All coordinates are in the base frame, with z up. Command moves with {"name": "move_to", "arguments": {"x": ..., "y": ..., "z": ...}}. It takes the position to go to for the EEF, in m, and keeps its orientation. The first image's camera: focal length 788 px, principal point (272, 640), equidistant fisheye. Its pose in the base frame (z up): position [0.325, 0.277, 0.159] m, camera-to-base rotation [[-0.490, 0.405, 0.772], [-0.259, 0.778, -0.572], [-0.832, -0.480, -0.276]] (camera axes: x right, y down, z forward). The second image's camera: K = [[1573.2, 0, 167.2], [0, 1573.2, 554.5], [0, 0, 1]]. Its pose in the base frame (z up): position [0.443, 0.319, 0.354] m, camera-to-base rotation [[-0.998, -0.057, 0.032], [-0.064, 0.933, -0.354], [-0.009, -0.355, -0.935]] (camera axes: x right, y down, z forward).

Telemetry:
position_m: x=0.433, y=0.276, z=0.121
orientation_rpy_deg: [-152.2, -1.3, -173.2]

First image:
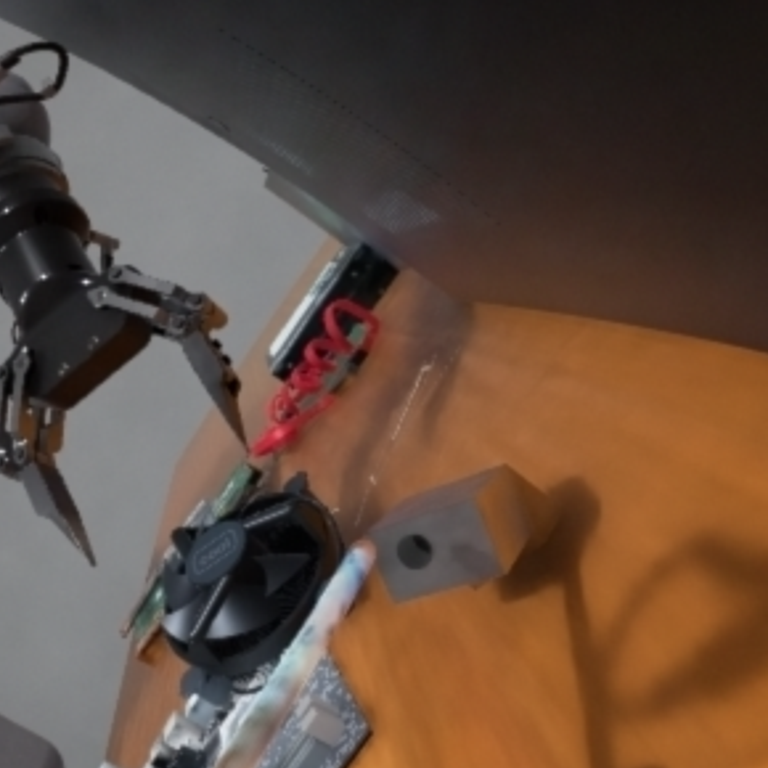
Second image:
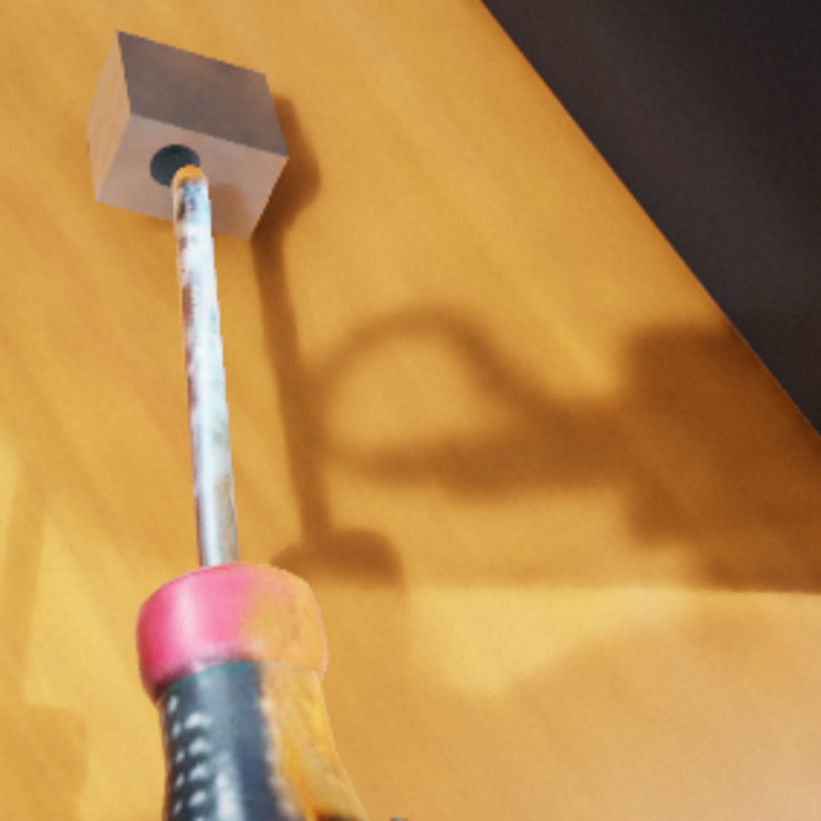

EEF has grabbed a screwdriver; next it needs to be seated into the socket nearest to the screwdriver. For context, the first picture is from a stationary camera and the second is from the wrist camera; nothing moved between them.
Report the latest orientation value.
[-152.2, -1.3, -173.2]
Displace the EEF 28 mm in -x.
{"name": "move_to", "arguments": {"x": 0.405, "y": 0.276, "z": 0.121}}
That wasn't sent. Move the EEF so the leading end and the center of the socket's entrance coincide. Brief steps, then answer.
Now at x=0.433, y=0.276, z=0.121
Move by x=0.003, y=-0.013, z=-0.016
x: 0.433 + 0.003 = 0.436
y: 0.276 - 0.013 = 0.263
z: 0.121 - 0.016 = 0.105
Answer: {"name": "move_to", "arguments": {"x": 0.436, "y": 0.263, "z": 0.105}}
